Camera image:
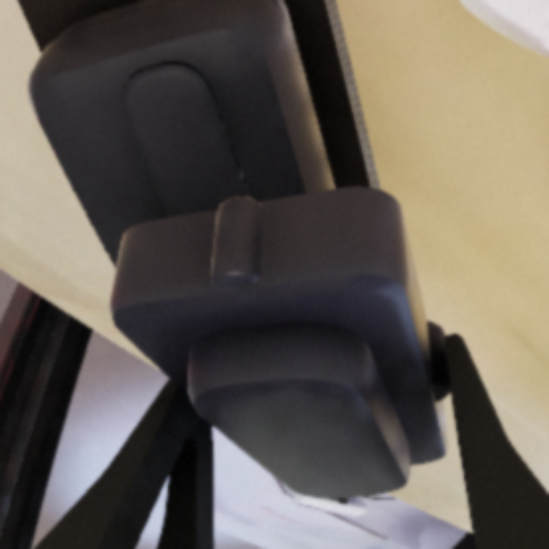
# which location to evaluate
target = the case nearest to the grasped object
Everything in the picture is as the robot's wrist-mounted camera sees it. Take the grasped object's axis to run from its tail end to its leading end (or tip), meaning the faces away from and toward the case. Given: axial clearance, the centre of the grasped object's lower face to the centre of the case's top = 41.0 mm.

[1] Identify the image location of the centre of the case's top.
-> (215, 230)

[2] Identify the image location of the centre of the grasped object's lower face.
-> (318, 345)

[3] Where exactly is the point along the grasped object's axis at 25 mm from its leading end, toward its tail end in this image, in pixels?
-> (320, 454)

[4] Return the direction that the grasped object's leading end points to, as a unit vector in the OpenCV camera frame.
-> [-0.02, -0.80, 0.60]

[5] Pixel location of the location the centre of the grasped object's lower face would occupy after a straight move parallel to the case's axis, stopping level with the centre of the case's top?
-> (317, 230)

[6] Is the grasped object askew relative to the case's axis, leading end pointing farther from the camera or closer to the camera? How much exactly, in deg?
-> closer, 15°

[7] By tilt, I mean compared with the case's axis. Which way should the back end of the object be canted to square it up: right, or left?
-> It should be canted left.
